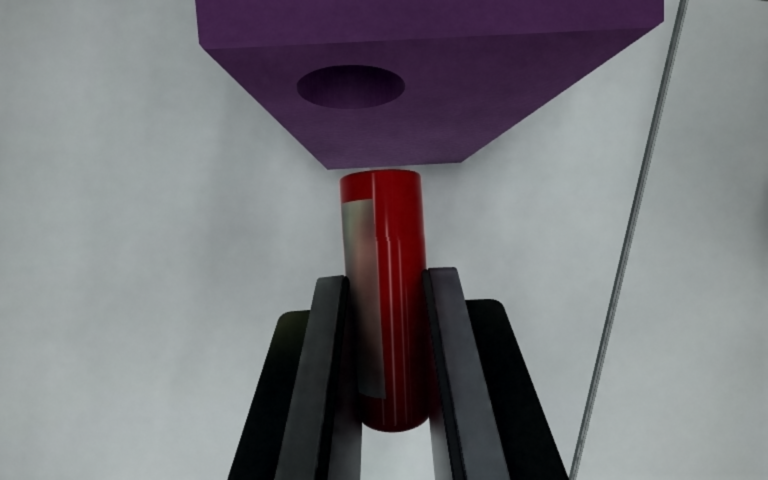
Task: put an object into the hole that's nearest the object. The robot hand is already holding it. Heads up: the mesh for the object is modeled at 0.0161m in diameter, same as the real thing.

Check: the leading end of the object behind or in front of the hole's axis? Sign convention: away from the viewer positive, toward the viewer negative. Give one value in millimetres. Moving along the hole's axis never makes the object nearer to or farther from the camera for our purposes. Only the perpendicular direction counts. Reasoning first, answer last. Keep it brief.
Leading end at [379, 177], hole at [351, 90]
Gap along the axis ≈ 17.1 mm
Pushed straight in, it lands at [375, 88]
Its miss has a component of 0.8 px toward the viewer
Scale that way ≈ 2.09 px/mm
Offset = 0.8 / 2.09 = 0.4 mm
Answer: -0.4
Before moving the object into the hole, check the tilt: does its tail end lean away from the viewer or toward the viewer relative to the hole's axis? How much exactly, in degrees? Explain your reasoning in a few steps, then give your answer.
Leading end at [379, 177]
30 mm back along its center line: [389, 330]
If it were straight, that would be at [388, 327]
The difference has a component of 3.0 px toward the viewer
At about 1.7 px/mm, that's 3.0 / 1.7 = 1.8 mm
Its tail end leans asin(1.8 / 30) = 3° that way, so its leading end points away from the viewer
Answer: 3° toward
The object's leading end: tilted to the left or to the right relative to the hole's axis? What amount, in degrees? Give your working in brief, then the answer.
Leading end at [379, 177]
30 mm back along its center line: [389, 330]
If it were straight, that would be at [388, 327]
The difference has a component of 0.8 px to the right
At about 5.0 px/mm, that's 0.8 / 5.0 = 0.2 mm
Its tail end leans asin(0.2 / 30) = 0° that way
Answer: 0°
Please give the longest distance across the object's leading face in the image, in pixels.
83
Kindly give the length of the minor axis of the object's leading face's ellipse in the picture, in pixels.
16
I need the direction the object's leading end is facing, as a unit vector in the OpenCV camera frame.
[-0.06, -1.00, -0.01]
